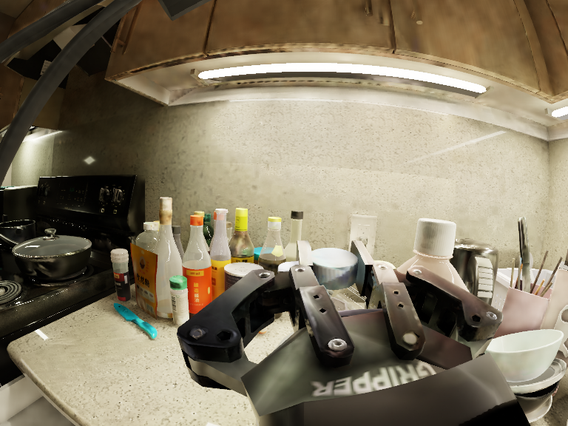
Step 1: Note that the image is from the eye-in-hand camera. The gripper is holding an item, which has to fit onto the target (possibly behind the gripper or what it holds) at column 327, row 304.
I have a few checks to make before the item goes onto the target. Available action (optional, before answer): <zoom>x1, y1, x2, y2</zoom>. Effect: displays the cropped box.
<zoom>260, 240, 370, 350</zoom>
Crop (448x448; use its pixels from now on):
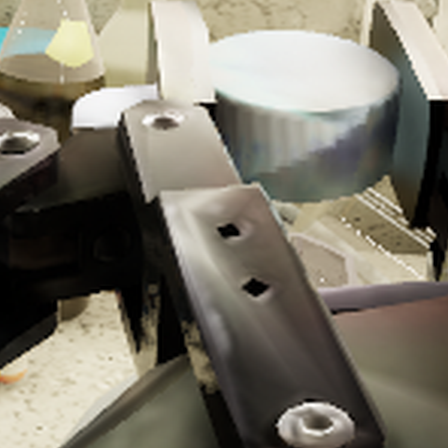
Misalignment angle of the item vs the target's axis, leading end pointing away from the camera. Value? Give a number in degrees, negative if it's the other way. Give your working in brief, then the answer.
Leading end at [288, 151]
10 mm back along its center line: [294, 93]
If it were straight, that would be at [295, 90]
The difference has a component of 2.8 px closer to the camera
At about 1.8 px/mm, that's 2.8 / 1.8 = 1.6 mm
Its top leans asin(1.6 / 10) = 9° that way, so its leading end points farther from the camera
So: 9
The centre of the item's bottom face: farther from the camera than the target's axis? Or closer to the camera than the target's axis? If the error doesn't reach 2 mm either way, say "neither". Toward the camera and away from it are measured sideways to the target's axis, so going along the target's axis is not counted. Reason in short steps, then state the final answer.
Leading end at [288, 151], target at [273, 264]
Gap along the axis ≈ 14.3 mm
Pushed straight on, it lands at [278, 234]
Its miss has a component of 30.6 px farther from the camera
Scale that way ≈ 2.67 px/mm
Offset = 30.6 / 2.67 = 11.5 mm
So: farther
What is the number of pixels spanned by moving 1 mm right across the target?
6.7
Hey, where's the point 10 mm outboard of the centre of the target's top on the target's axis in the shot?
[281, 203]
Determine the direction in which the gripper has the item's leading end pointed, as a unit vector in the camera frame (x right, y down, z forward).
[-0.02, 0.97, 0.24]
